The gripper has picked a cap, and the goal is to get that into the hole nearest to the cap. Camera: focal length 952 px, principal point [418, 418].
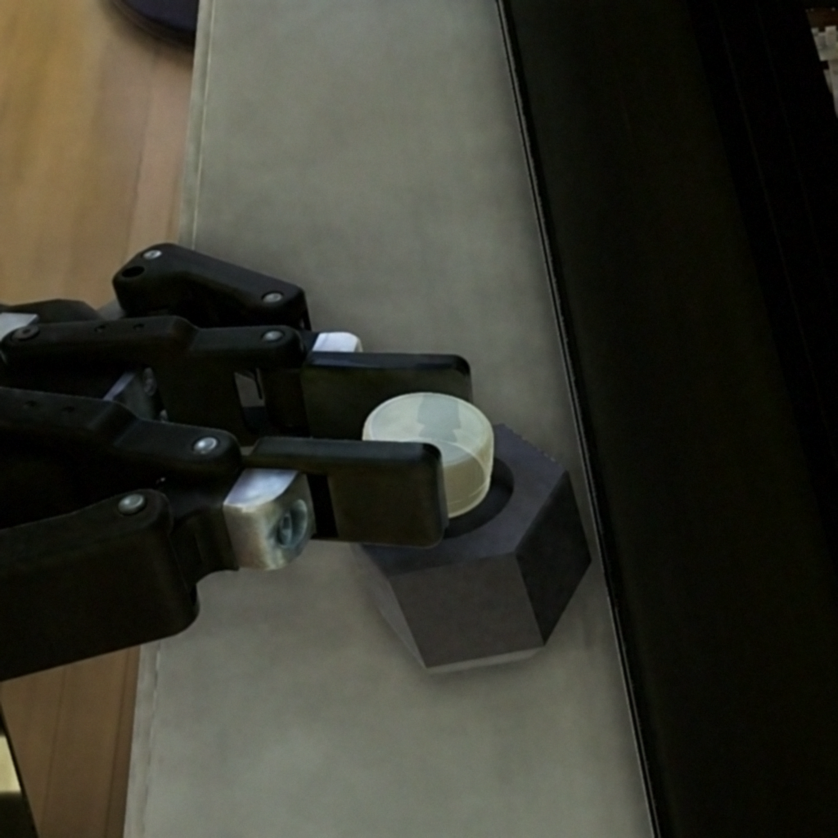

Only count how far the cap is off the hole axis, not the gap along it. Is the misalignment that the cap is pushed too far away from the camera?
No
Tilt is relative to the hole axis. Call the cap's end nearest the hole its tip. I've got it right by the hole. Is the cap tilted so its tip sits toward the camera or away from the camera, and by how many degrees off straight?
Tip away from the camera, 7°
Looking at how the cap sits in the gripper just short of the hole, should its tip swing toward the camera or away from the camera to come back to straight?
Its tip should swing 7° toward the camera.
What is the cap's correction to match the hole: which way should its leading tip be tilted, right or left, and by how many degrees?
Right, 18 degrees
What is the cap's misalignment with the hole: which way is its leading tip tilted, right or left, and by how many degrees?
Left, 18 degrees
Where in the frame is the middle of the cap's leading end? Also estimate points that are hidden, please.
[426, 476]
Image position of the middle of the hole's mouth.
[449, 494]
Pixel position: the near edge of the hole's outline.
[464, 534]
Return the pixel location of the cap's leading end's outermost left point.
[363, 484]
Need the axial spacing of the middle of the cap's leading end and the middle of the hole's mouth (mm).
8 mm
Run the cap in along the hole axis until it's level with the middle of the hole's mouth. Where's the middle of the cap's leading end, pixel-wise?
[436, 505]
